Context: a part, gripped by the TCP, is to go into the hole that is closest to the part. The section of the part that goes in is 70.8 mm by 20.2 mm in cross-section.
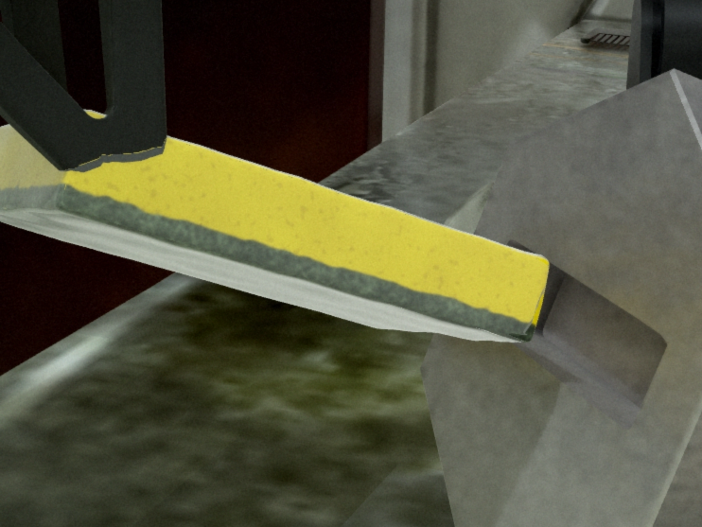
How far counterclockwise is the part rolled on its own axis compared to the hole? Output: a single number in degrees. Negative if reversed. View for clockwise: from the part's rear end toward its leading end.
17
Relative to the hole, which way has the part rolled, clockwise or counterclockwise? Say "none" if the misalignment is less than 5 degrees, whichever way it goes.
Counterclockwise
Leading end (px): [461, 297]
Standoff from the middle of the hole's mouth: 12.1 mm
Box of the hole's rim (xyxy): [476, 236, 670, 433]
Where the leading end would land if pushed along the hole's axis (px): [504, 309]
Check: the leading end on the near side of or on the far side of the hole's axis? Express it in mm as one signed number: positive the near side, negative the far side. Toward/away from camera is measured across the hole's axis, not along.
-26.3
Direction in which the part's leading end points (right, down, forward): [0.82, 0.25, 0.52]
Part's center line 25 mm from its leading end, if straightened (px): [368, 269]
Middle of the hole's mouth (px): [564, 327]
